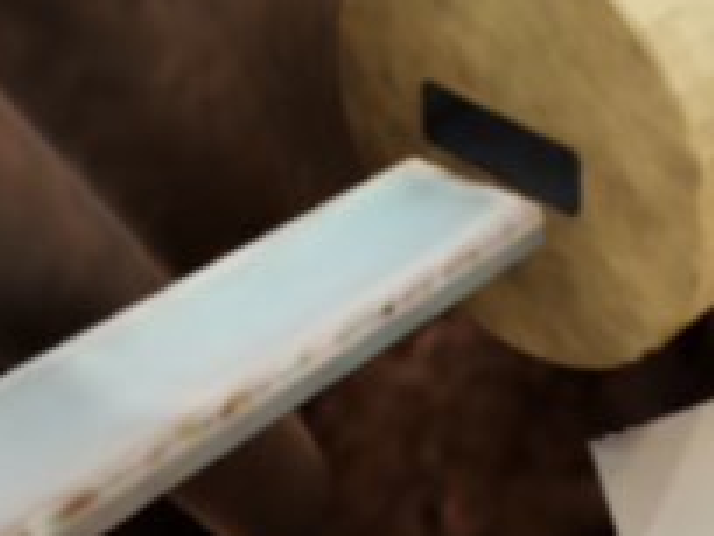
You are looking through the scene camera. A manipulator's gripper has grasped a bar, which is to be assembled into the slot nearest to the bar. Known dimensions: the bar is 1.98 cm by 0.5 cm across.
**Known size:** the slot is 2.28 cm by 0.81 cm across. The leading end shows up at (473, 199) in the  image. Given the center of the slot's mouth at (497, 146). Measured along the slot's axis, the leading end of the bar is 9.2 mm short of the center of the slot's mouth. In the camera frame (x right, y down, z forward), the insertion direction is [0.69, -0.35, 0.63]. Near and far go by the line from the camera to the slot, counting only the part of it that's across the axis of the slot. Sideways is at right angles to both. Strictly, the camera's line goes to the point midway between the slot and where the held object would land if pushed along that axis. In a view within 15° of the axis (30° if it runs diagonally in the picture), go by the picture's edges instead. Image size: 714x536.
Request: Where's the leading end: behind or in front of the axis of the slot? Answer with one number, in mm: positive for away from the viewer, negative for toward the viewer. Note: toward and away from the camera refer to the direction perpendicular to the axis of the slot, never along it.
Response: -4

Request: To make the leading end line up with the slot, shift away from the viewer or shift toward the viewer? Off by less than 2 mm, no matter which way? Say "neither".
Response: Away

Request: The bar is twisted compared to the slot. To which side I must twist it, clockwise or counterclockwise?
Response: Clockwise

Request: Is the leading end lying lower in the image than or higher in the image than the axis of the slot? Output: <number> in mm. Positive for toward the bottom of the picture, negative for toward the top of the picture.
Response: 4

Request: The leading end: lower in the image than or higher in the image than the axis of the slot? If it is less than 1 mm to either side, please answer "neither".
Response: Lower

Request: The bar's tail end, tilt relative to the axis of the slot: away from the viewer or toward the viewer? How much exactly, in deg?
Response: Toward, 2 degrees
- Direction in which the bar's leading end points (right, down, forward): [0.68, -0.34, 0.65]
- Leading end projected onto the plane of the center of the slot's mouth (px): (532, 165)
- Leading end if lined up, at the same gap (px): (439, 179)
